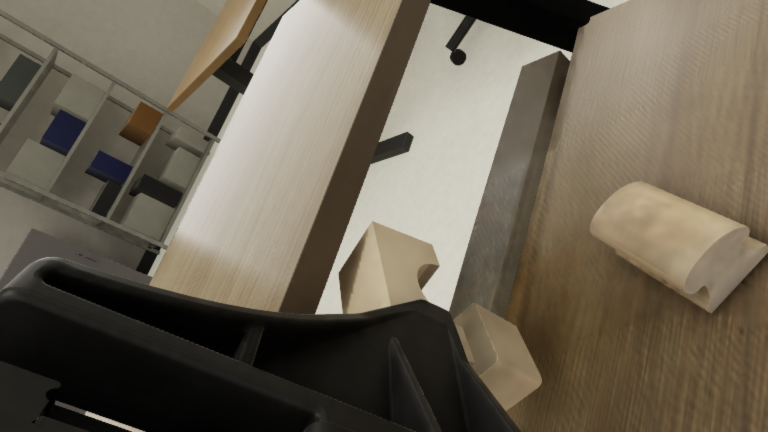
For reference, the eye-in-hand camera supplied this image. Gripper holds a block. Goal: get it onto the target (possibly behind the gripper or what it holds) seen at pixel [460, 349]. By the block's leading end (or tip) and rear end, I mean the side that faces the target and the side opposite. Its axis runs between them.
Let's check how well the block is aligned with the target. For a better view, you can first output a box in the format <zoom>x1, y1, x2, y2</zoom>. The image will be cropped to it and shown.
<zoom>260, 192, 500, 432</zoom>
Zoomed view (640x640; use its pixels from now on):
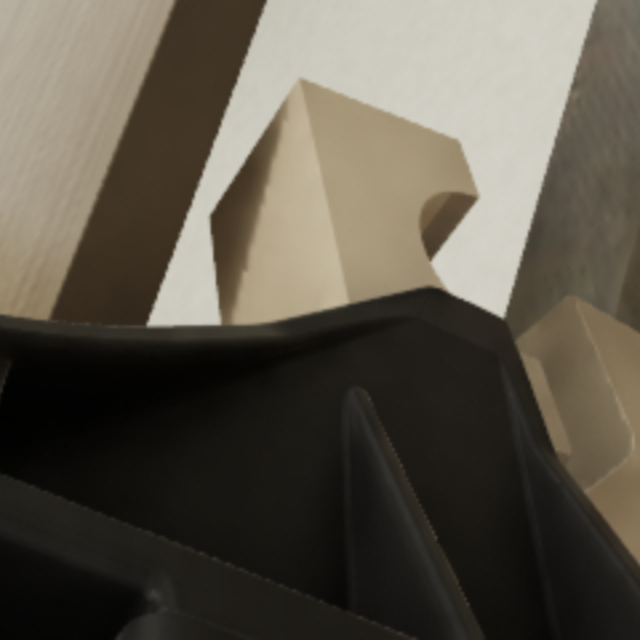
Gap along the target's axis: 23.2 mm
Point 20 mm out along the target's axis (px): x=443, y=376
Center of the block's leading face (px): x=453, y=346
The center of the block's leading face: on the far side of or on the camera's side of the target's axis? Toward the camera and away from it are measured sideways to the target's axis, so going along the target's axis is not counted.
Camera's side
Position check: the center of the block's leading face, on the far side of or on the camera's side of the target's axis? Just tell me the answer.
Camera's side
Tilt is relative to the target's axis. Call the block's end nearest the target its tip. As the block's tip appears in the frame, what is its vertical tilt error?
Tip tilted up
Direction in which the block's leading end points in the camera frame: [0.86, 0.34, 0.38]
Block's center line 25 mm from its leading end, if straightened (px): x=322, y=280
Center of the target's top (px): x=535, y=421
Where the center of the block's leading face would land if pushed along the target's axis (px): x=560, y=401
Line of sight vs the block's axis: 59°
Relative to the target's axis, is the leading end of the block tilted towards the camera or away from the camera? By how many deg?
Towards, 9°
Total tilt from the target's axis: 12°
